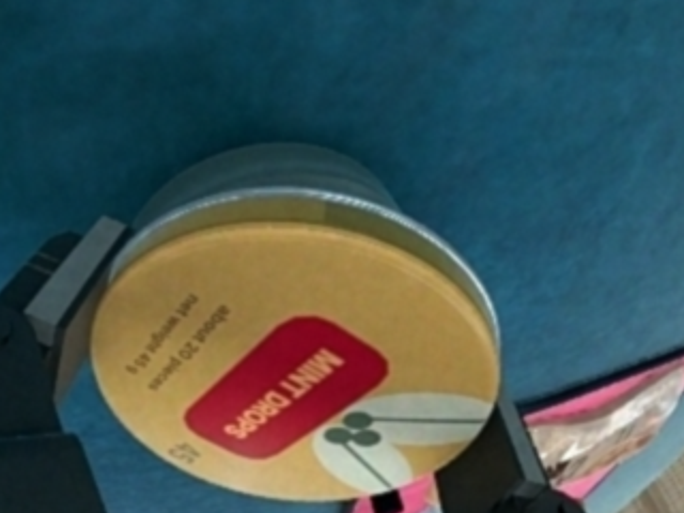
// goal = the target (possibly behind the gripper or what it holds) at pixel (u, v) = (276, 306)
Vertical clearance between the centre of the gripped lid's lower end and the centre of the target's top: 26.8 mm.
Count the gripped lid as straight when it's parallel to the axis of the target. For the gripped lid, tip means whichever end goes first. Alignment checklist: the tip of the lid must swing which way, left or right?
left
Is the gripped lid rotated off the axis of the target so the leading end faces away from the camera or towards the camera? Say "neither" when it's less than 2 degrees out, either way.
away
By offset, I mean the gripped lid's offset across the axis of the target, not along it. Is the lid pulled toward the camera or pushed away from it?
pulled
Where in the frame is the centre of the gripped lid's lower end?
(293, 367)
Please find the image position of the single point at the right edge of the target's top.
(420, 260)
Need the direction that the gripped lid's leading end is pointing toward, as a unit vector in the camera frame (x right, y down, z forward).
[0.08, -0.62, 0.78]
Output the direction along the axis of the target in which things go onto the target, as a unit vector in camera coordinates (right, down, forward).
[-0.26, -0.68, 0.69]
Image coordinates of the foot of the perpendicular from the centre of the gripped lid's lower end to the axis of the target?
(305, 397)
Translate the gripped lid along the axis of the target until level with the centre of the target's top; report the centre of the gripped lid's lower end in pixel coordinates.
(263, 273)
